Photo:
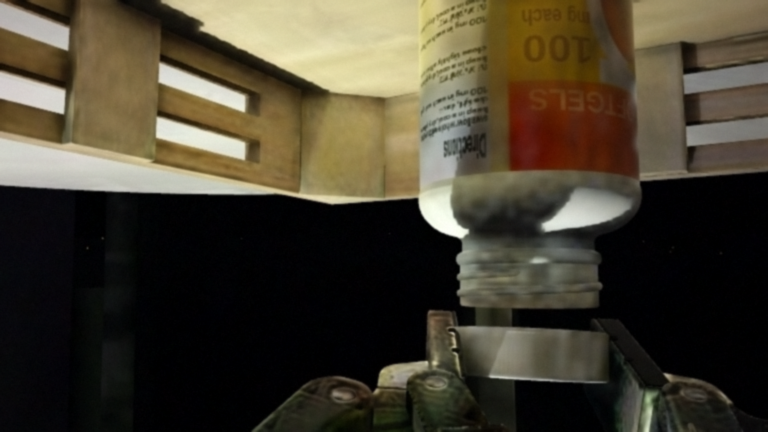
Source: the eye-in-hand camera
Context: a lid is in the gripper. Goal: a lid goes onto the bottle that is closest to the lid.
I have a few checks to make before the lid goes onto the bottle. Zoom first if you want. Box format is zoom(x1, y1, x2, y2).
zoom(330, 152, 610, 432)
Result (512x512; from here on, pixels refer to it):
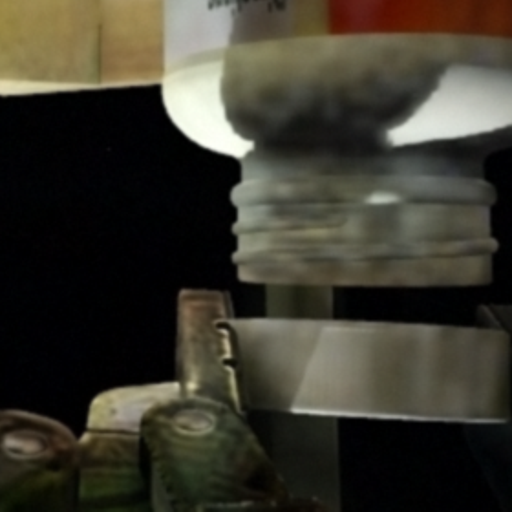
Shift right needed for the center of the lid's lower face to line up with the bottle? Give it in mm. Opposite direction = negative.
1
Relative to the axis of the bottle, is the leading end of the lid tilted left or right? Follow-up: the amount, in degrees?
1° right
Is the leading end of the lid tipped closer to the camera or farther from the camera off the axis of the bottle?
farther
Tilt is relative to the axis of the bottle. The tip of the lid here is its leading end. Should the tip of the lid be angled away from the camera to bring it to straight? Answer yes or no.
no
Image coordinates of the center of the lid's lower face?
(359, 327)
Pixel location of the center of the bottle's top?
(362, 281)
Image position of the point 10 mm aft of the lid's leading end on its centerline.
(359, 401)
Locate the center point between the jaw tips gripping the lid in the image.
(344, 360)
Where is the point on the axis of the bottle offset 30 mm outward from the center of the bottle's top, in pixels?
(367, 500)
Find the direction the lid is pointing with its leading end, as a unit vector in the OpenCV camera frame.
[0.05, -0.98, 0.21]
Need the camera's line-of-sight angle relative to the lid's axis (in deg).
88
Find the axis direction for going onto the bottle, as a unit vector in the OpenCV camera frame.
[0.00, -0.99, 0.11]
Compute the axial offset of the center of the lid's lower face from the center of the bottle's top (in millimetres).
6
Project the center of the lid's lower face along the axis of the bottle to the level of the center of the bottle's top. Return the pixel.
(358, 281)
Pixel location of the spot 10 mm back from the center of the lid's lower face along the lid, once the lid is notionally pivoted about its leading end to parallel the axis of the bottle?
(361, 400)
